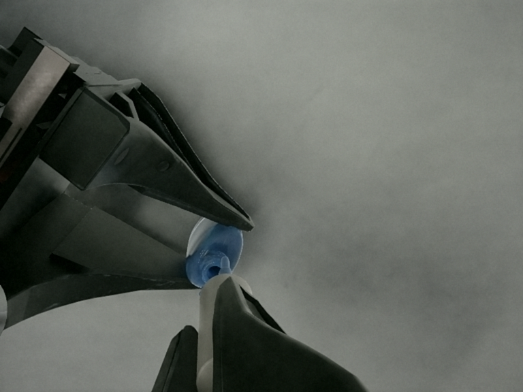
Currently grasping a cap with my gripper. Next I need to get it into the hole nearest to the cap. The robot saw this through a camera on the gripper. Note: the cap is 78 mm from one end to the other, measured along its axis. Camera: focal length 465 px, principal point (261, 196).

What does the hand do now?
Shift the cap 4.1 mm to the left and 9.0 mm away from the viewer. Then guide it straight in.
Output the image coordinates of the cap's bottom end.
(224, 258)
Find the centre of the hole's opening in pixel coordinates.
(215, 273)
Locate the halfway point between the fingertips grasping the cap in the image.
(240, 342)
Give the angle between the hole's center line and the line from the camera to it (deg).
23°
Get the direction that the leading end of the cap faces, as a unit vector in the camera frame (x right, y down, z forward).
[-0.09, -0.23, 0.97]
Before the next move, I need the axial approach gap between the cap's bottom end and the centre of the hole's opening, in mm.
6.9 mm
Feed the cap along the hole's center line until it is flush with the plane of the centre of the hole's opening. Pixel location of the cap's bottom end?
(224, 252)
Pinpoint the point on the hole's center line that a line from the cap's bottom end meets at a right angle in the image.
(215, 280)
